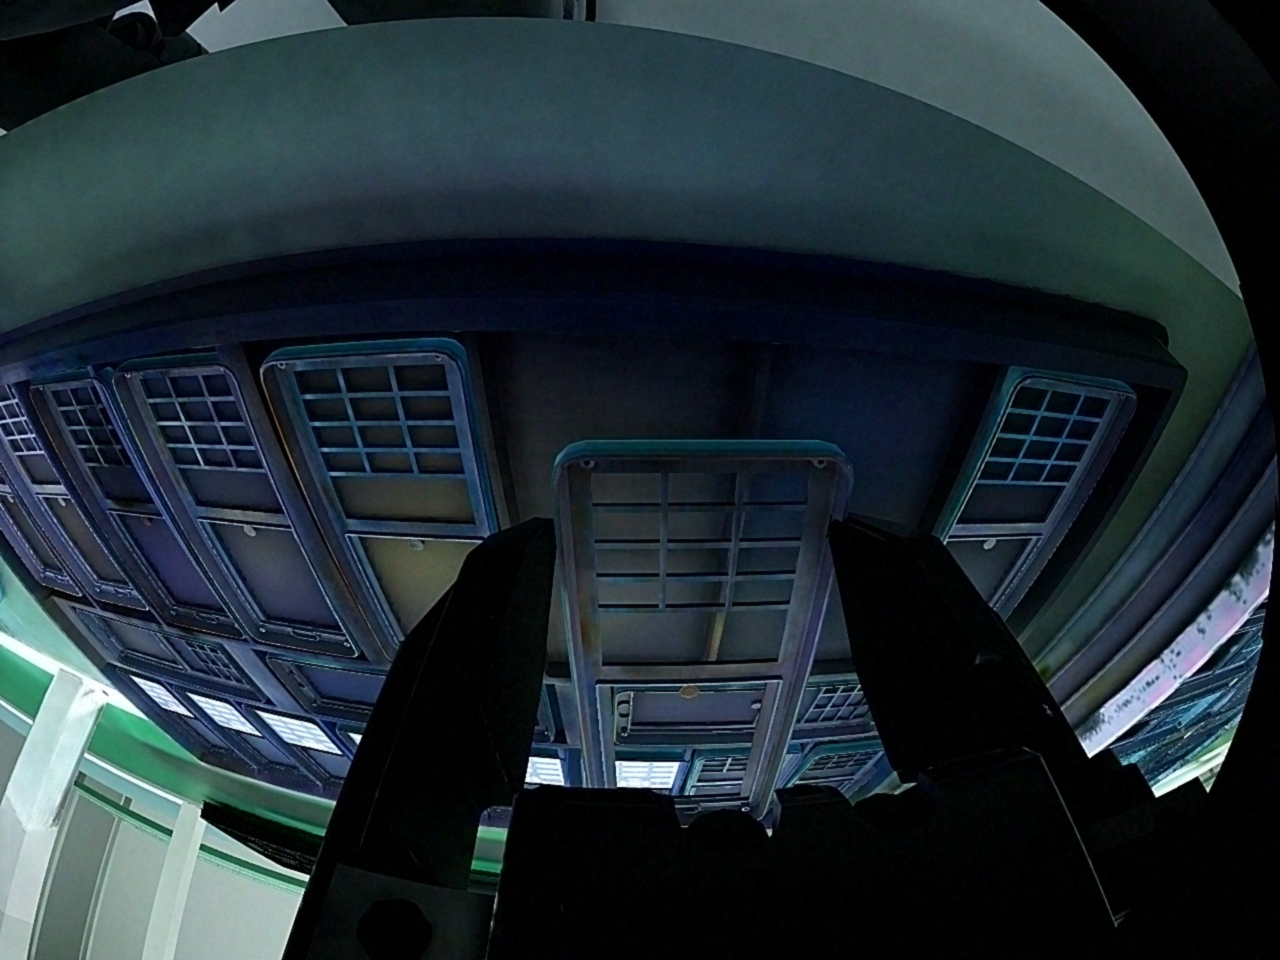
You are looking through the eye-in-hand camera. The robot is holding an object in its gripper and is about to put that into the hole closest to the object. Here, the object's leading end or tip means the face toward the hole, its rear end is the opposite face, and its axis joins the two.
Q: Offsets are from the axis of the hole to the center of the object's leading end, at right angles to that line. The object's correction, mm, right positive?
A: -17 mm
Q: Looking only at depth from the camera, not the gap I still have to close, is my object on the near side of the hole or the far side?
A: It's on the far side.
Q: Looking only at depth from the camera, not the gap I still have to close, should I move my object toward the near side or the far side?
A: Toward the near side.
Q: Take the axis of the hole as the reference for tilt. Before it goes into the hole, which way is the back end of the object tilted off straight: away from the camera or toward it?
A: The back end is tilted 12.7° toward the camera.
